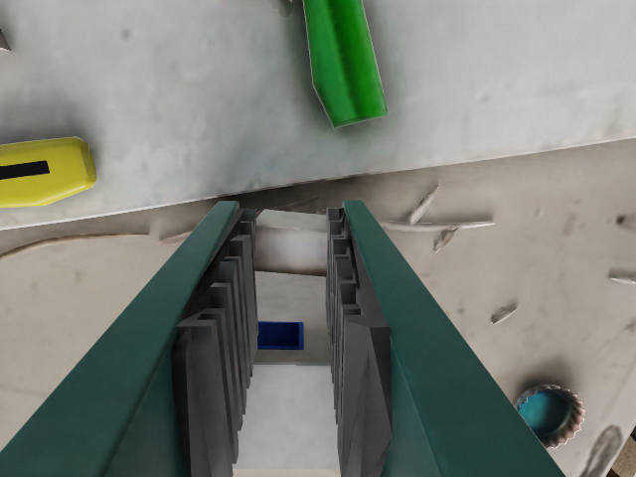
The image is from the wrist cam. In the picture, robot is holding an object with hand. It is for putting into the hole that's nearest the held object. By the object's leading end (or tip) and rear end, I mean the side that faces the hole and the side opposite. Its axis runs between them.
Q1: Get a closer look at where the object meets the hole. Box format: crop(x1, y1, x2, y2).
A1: crop(130, 130, 460, 460)
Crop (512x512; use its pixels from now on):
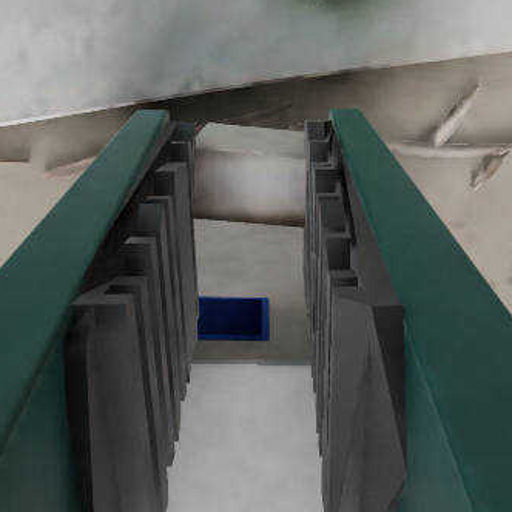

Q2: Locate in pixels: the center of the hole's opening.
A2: (194, 316)

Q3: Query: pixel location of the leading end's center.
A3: (255, 207)

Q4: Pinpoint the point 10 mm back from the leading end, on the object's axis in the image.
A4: (256, 139)

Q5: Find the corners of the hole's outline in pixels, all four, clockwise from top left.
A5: (135, 297), (262, 299), (262, 338), (115, 336)

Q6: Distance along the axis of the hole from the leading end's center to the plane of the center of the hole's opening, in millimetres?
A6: 17.0 mm

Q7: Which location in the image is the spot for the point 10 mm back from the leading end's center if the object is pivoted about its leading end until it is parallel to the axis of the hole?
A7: (257, 137)

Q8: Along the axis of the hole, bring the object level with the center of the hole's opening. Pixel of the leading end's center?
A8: (252, 319)

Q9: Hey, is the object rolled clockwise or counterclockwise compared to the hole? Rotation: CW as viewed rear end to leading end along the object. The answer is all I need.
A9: Clockwise

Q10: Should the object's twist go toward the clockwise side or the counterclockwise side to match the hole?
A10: counterclockwise

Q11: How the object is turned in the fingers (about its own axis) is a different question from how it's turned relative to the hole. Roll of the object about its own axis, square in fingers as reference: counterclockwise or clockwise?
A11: Clockwise

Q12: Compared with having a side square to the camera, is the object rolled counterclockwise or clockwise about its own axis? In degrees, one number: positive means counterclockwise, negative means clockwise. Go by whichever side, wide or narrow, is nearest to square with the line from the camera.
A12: -10

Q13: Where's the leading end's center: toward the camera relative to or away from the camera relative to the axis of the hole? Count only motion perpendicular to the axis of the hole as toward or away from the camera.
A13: Toward

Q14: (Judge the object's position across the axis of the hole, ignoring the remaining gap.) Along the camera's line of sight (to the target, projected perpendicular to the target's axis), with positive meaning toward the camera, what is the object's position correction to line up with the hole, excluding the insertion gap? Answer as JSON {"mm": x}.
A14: {"mm": -1.1}

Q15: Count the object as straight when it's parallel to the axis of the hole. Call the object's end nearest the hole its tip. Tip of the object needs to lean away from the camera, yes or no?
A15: No
